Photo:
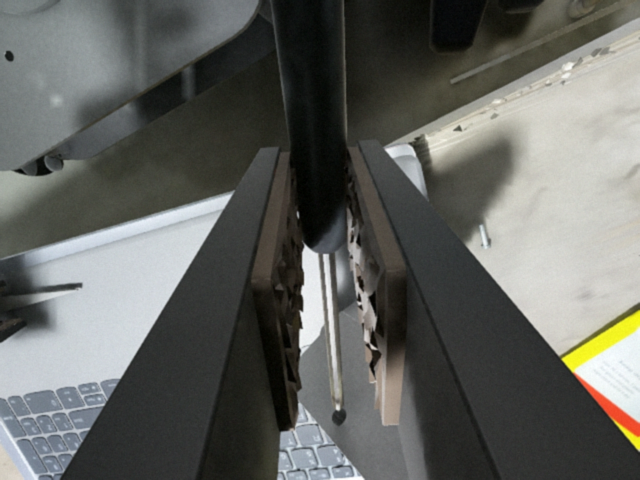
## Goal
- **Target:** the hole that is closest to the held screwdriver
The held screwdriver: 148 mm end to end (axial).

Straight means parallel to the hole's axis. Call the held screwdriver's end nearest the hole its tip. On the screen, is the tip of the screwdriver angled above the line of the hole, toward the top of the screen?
No

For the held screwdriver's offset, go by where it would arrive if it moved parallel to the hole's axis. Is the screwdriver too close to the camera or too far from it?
Too far

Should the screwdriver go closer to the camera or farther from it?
Closer

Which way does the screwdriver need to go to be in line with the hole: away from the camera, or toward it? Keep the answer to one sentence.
It needs to go toward the camera.

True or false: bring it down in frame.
True

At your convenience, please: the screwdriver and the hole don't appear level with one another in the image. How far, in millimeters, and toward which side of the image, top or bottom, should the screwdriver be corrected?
Toward the bottom, 1.3 mm

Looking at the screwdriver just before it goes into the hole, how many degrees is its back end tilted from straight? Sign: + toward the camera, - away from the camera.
+18°

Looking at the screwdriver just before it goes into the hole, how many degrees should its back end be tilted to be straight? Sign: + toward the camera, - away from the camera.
-18°

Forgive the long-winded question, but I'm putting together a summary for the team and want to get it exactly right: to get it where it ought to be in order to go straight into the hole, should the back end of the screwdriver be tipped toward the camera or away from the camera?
Away
